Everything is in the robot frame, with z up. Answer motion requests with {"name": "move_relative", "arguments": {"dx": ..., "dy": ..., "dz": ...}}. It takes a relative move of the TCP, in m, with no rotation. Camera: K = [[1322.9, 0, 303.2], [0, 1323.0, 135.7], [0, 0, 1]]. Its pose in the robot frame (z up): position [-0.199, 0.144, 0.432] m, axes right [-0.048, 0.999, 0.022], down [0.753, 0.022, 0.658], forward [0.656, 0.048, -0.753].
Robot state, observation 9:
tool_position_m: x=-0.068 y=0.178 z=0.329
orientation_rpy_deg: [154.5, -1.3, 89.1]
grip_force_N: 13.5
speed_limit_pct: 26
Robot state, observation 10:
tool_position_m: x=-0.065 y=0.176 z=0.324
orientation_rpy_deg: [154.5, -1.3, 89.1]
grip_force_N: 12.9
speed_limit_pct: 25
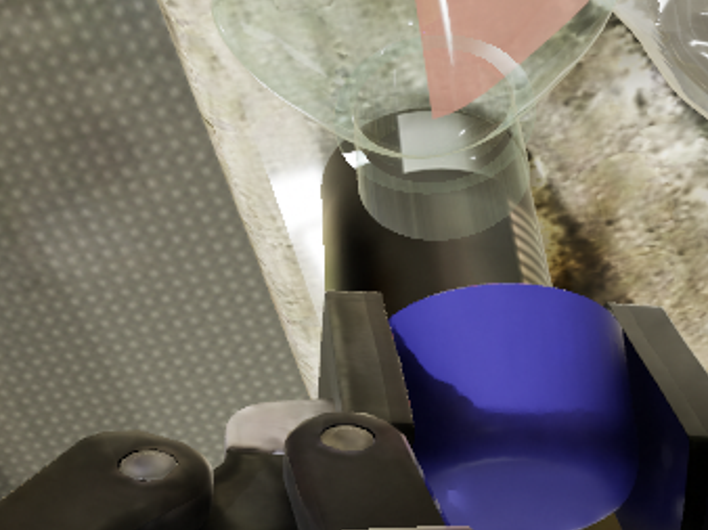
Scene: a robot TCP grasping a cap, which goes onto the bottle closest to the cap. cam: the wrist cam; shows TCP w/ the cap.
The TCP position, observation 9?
x=-0.068 y=0.178 z=0.329
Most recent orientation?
[154.5, -1.3, 89.1]
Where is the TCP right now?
x=-0.065 y=0.176 z=0.324
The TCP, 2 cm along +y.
{"name": "move_relative", "arguments": {"dx": 0.000, "dy": 0.020, "dz": 0.000}}
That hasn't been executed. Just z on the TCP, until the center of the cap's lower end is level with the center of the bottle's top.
{"name": "move_relative", "arguments": {"dx": 0.000, "dy": 0.000, "dz": -0.037}}
